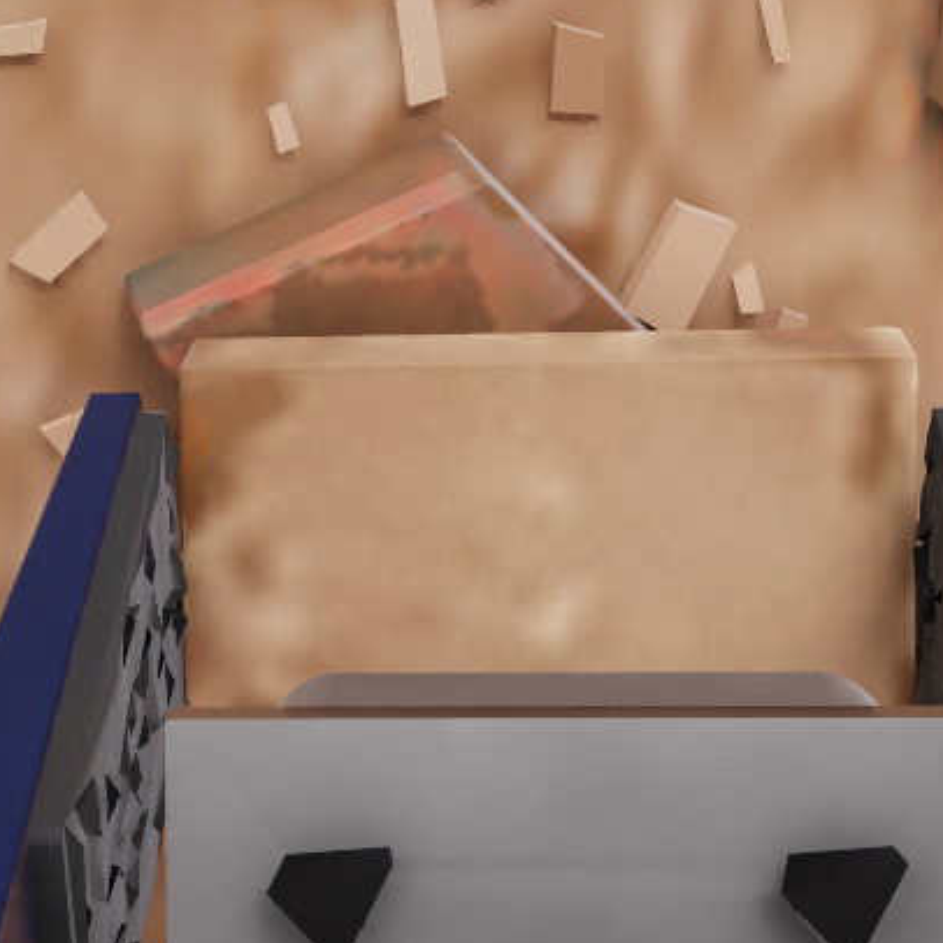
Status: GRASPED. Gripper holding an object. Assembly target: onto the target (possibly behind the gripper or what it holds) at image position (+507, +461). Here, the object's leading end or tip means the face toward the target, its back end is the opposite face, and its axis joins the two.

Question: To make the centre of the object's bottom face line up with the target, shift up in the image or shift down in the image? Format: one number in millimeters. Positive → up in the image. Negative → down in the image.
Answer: +0.6

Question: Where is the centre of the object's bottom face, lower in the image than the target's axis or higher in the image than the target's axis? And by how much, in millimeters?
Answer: 0.6 mm lower

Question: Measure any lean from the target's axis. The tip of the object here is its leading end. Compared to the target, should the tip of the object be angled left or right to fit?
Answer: Left.

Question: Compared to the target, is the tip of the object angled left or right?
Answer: Right.

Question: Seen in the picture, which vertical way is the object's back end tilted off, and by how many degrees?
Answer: Up, 7°

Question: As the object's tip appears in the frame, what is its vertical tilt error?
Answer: Tip tilted down

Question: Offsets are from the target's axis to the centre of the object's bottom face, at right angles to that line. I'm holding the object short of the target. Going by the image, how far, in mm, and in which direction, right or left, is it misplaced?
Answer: 0.7 mm, left

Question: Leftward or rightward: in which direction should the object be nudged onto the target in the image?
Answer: Rightward

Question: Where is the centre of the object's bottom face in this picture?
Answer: (546, 544)

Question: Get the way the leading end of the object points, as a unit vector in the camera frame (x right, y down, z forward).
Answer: [0.01, -0.25, 0.97]

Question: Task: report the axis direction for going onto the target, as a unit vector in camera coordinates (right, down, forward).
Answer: [-0.25, -0.36, 0.90]

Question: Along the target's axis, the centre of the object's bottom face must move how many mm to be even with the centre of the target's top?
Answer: 14.3 mm

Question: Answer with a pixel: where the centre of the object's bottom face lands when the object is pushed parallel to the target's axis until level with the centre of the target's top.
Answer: (499, 468)
